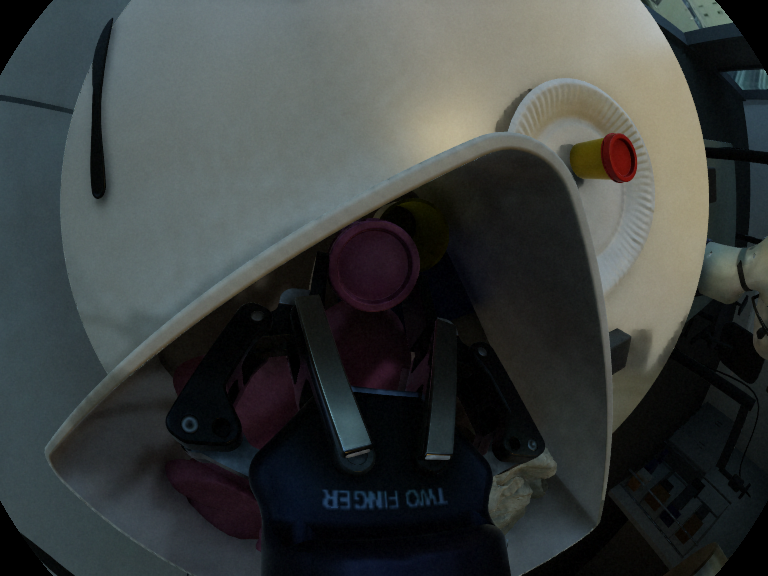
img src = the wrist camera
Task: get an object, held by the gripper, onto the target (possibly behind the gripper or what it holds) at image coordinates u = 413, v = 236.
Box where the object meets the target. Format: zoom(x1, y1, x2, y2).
zoom(280, 120, 520, 360)
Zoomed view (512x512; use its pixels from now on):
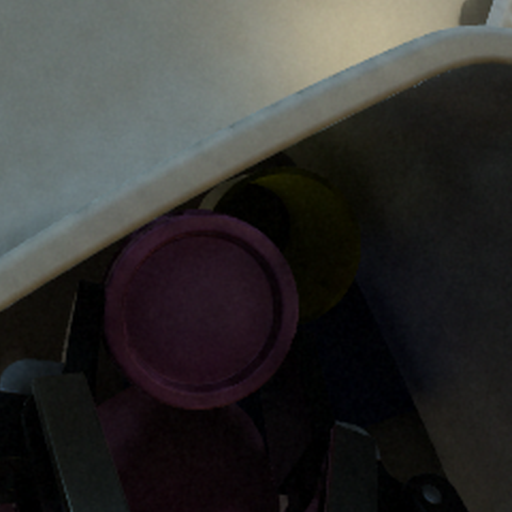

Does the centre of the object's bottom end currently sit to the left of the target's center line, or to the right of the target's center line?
Left

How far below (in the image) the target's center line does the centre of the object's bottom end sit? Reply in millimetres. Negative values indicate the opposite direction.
12

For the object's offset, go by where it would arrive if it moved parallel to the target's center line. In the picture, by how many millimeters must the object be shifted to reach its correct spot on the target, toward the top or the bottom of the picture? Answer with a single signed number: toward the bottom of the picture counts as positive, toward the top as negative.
-12 mm

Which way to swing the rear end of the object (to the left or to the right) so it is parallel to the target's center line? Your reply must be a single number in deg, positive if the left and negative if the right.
5

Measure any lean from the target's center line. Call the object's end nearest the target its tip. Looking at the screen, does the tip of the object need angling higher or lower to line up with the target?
Higher

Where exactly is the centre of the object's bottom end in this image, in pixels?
[196, 308]

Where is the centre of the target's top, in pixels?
[284, 248]

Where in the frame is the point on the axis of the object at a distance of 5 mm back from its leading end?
[200, 311]

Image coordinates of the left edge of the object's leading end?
[96, 313]

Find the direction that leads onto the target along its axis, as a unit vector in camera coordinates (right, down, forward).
[-0.16, -0.30, 0.94]

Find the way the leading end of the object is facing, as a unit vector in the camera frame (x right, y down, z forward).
[-0.24, -0.21, 0.95]

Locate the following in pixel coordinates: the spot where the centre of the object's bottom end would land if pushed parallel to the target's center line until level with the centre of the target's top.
[189, 296]

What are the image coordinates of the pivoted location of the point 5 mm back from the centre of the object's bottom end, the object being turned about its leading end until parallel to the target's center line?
[199, 313]
